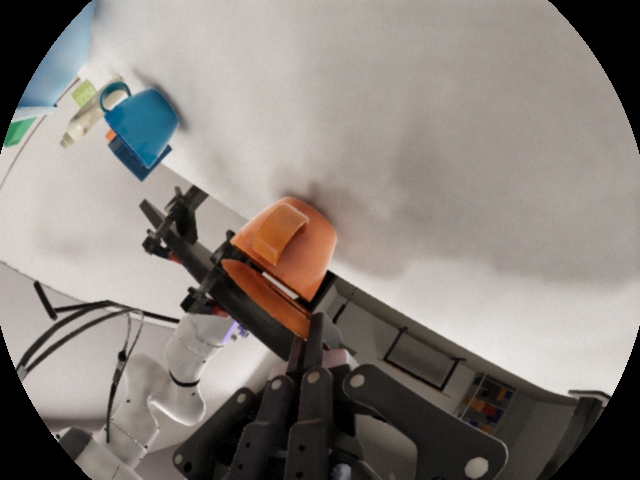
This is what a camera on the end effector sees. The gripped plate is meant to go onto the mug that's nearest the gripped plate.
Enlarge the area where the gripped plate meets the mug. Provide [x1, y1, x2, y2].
[200, 130, 420, 350]
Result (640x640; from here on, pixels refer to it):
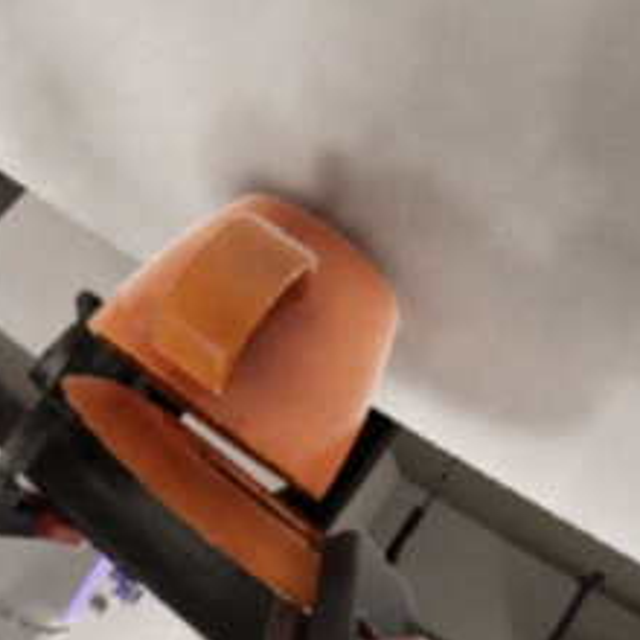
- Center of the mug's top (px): (199, 416)
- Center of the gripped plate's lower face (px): (254, 483)
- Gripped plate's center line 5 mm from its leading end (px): (241, 500)
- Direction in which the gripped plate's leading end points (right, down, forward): [0.61, -0.75, 0.23]
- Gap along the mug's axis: 4.2 mm
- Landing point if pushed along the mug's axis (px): (265, 469)
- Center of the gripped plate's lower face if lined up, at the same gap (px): (187, 433)
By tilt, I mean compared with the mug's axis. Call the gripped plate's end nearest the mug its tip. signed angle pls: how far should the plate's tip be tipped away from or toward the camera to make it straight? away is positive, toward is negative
+3°
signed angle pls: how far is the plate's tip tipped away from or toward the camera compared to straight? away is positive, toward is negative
-3°
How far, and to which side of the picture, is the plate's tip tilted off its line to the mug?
3° to the right
